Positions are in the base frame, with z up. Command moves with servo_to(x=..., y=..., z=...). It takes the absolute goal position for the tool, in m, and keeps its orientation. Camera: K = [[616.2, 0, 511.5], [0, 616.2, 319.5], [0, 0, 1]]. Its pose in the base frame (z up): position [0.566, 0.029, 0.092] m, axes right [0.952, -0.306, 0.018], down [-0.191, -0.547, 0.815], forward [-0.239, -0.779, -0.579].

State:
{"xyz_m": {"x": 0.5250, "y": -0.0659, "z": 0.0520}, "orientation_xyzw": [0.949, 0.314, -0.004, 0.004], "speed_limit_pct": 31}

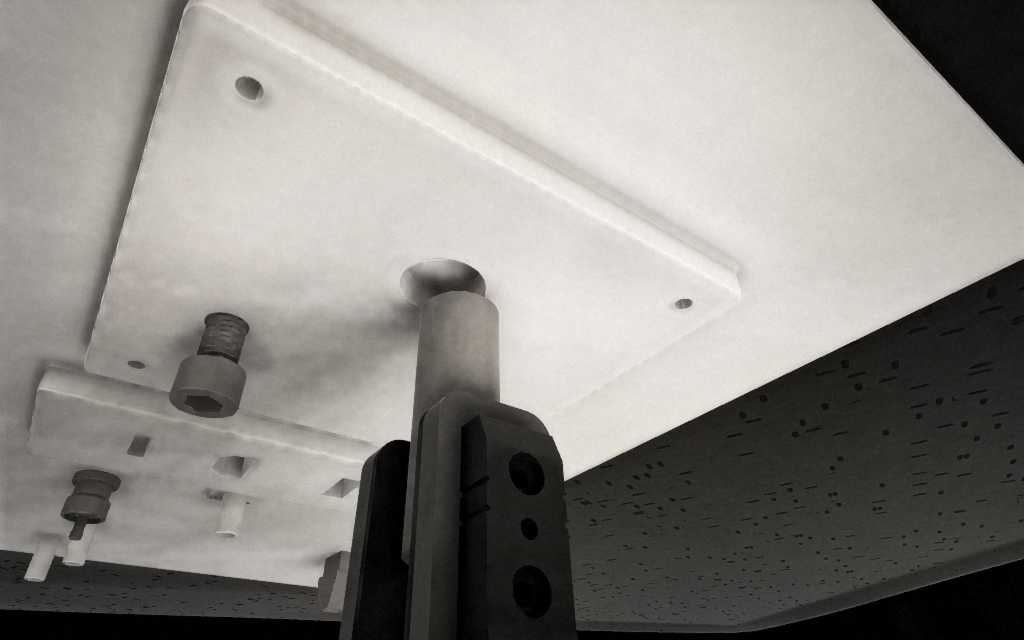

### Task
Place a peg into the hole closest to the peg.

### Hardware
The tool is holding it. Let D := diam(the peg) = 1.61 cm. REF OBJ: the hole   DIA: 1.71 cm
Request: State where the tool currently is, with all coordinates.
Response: {"x": 0.5250, "y": -0.0659, "z": 0.0520}
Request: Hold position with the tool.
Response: servo_to(x=0.5250, y=-0.0659, z=0.0520)
